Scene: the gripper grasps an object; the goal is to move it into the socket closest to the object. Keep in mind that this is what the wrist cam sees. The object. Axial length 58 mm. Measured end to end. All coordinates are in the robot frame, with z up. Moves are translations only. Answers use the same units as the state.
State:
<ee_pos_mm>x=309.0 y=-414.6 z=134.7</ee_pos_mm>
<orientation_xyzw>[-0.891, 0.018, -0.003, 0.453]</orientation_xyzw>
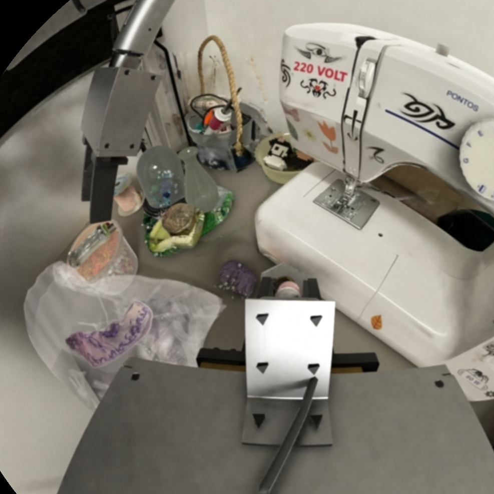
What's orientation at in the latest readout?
[-0.891, 0.018, -0.003, 0.453]
